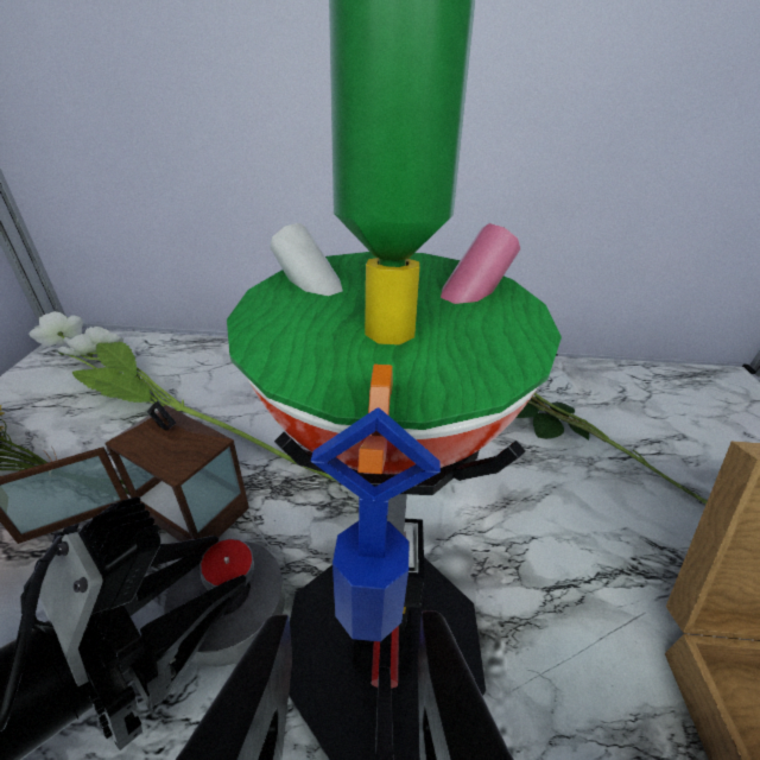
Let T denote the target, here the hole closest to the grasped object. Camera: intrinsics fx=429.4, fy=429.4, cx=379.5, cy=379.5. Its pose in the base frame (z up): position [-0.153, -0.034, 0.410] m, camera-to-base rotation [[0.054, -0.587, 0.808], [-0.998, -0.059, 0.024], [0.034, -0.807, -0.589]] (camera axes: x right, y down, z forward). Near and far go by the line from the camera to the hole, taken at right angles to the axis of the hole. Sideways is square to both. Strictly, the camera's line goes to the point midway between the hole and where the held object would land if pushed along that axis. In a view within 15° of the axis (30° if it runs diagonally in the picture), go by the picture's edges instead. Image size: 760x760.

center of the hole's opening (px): (224, 590)
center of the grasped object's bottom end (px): (228, 570)
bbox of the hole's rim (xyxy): [198, 567, 250, 616]
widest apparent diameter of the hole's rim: 57 px
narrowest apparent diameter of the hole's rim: 43 px
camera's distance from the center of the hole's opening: 40.2 cm
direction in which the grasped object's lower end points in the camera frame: [-0.16, 0.76, 0.63]
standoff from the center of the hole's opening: 22.0 mm
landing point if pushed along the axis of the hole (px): (232, 585)
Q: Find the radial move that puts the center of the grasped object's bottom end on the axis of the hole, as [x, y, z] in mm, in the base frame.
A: [-4.6, 4.8, 0.0]
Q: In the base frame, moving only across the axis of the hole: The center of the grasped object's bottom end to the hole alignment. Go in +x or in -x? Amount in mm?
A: -x, 4.6 mm
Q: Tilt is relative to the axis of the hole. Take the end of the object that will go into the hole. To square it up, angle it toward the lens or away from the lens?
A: Toward the lens
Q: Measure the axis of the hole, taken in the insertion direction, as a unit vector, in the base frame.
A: [0.00, 0.00, -1.00]
